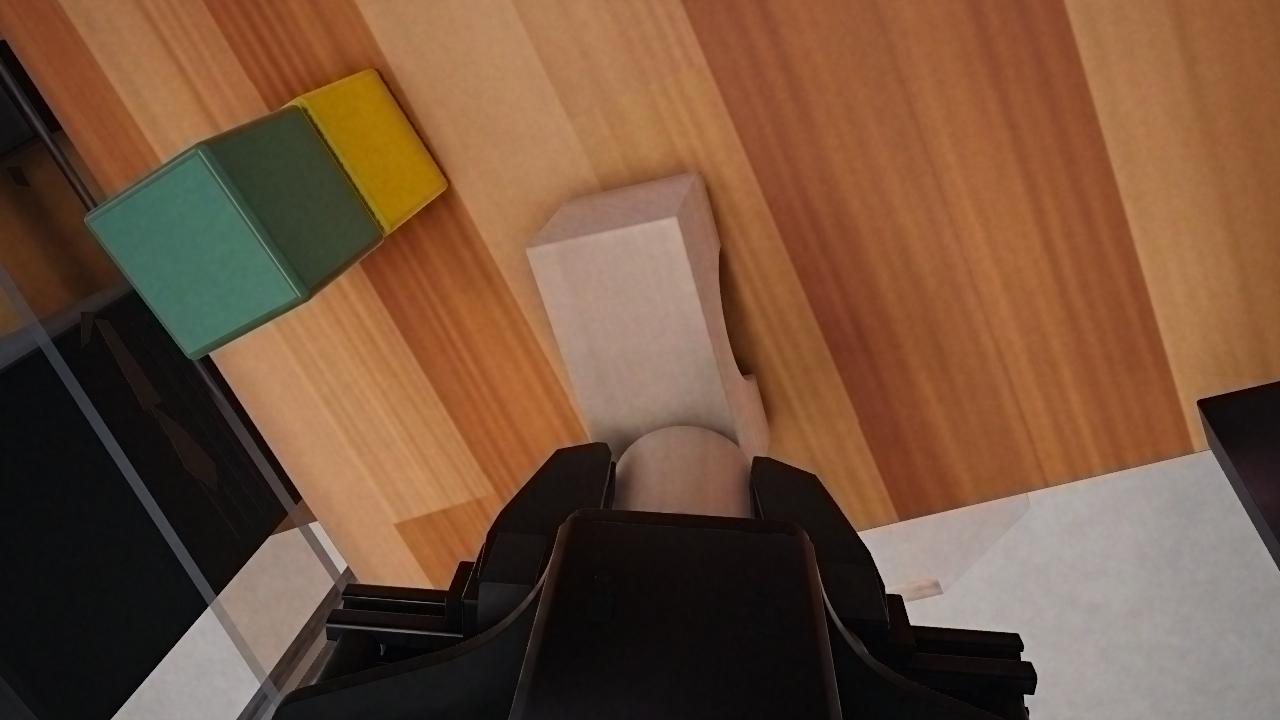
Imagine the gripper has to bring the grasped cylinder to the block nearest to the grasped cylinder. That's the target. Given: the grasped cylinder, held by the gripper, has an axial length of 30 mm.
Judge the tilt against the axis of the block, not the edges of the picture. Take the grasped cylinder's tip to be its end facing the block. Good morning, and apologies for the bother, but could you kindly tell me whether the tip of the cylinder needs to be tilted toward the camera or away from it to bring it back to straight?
Toward
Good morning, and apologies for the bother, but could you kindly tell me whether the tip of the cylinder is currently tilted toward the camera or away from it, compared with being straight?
Away
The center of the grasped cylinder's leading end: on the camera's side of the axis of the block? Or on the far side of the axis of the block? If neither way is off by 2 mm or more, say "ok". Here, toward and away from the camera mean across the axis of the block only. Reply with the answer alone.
Far side
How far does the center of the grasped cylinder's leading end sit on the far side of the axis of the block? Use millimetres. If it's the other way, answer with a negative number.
17.3
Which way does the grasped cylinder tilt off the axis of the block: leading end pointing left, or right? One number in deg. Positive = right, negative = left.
-6.3
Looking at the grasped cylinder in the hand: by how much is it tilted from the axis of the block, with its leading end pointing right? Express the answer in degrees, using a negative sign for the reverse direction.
-6.3
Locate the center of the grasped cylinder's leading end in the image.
(684, 490)
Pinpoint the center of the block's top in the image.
(645, 384)
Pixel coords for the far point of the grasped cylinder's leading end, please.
(664, 548)
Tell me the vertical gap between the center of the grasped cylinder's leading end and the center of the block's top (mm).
3.7 mm
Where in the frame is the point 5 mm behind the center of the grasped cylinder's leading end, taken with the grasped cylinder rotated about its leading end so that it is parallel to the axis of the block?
(680, 505)
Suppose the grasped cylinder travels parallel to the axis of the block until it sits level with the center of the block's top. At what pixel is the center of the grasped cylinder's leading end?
(687, 479)
